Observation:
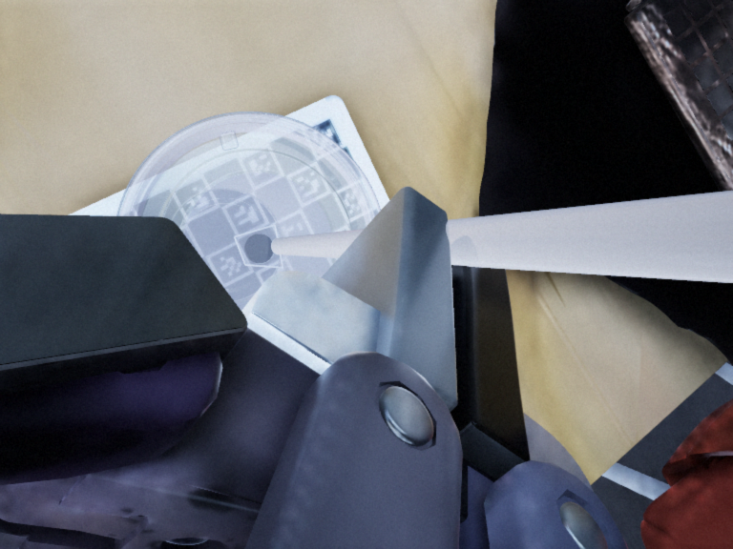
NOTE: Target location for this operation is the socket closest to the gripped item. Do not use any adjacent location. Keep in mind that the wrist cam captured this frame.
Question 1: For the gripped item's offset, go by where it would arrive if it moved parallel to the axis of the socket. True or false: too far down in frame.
False
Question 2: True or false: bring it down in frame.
True
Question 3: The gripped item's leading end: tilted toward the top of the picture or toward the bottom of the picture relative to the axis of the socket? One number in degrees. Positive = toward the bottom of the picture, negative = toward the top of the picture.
0
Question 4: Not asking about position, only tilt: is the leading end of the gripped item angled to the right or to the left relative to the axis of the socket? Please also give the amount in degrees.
0°
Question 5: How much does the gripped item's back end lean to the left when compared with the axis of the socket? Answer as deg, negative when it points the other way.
0
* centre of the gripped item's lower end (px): (279, 246)
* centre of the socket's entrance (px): (263, 247)
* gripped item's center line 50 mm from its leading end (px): (308, 245)
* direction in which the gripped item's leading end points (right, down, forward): [-0.28, -0.04, 0.96]
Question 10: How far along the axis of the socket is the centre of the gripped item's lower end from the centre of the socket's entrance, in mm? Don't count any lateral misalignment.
Unclear from nearly end-on: roughly 5 to 30 mm. A look from the side would help.
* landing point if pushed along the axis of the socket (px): (270, 246)
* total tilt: 1°
